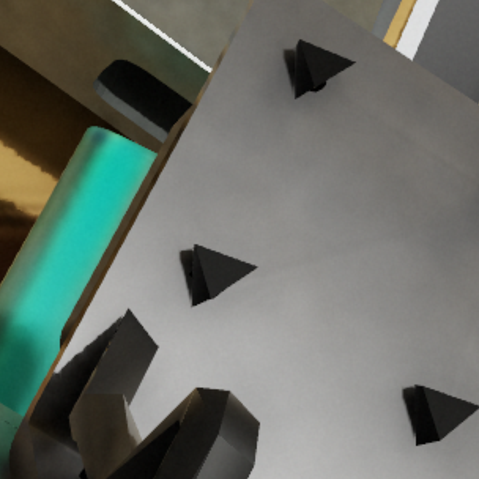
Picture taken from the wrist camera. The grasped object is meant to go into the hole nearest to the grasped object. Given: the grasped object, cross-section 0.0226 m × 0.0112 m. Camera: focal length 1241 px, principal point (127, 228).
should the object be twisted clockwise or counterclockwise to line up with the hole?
clockwise

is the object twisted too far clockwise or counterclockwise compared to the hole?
counterclockwise

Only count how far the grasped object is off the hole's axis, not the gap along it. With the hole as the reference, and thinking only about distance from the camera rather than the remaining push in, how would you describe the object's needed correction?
Closer to the camera

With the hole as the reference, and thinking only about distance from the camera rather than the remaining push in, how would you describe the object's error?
Further from the camera than the target

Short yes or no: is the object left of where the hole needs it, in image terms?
No

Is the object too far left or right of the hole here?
right

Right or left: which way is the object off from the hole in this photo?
It's off to the right.
